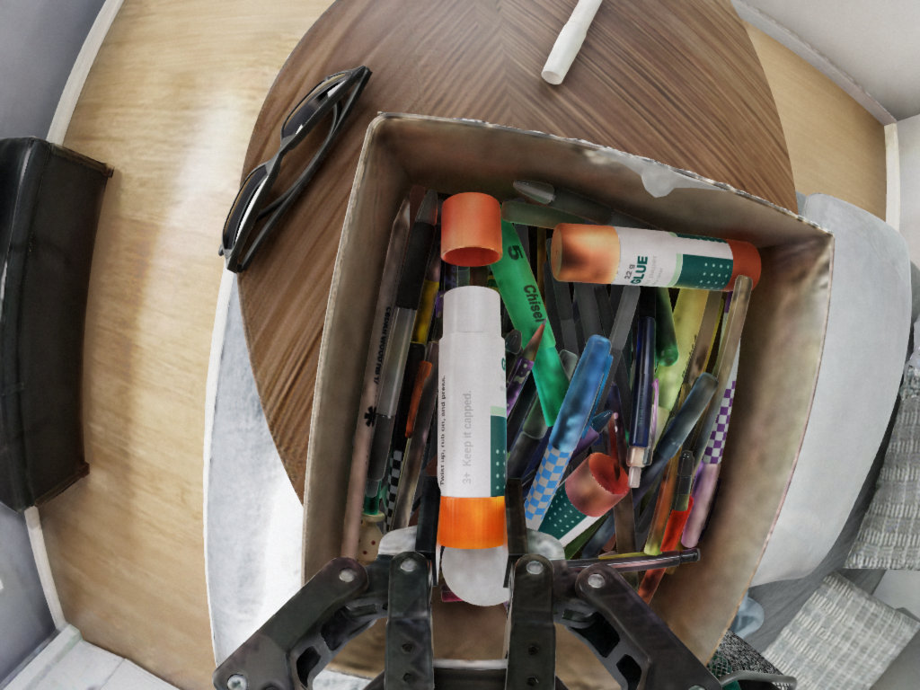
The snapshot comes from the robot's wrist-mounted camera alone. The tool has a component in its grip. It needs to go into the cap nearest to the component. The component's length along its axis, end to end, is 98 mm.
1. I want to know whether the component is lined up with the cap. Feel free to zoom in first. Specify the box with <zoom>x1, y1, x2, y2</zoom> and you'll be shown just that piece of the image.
<zoom>220, 110, 610, 500</zoom>
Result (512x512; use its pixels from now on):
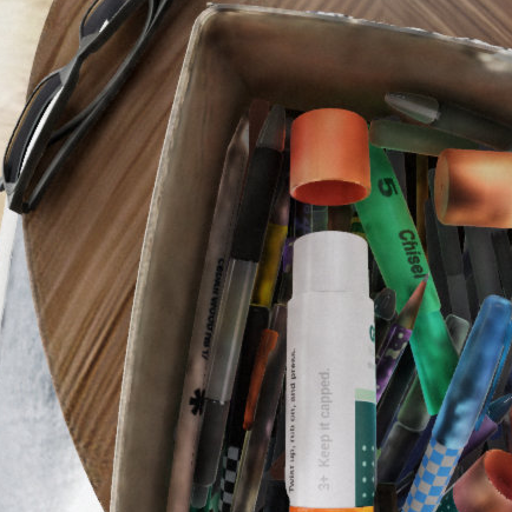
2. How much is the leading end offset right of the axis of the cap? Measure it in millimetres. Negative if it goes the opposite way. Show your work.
Leading end at (330, 246), cap at (330, 193)
Gap along the axis ≈ 17.9 mm
Pushed straight in, it lands at (329, 193)
Its miss has a component of 0.7 px left
Scale that way ≈ 3.08 px/mm
Offset = 0.7 / 3.08 = 0.2 mm
Answer: -0.2
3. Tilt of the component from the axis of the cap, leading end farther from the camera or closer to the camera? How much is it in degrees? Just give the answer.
farther, 8 degrees
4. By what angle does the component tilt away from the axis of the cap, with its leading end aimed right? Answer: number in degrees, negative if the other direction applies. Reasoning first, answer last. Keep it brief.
Leading end at (330, 246)
50 mm back along its center line: (330, 404)
If it were straight, that would be at (332, 405)
The difference has a component of 1.0 px left
At about 3.34 px/mm, that's 1.0 / 3.34 = 0.3 mm
Its tail end leans asin(0.3 / 50) = 0° that way
Answer: 0
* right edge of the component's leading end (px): (367, 245)
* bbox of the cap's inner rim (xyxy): [294, 180, 367, 204]
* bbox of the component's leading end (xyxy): [293, 231, 367, 259]
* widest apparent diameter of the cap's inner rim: 73 px
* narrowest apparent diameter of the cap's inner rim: 24 px
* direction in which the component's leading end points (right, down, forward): [0.00, -0.96, 0.28]
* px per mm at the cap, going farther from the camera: 1.0
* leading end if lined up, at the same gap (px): (331, 246)
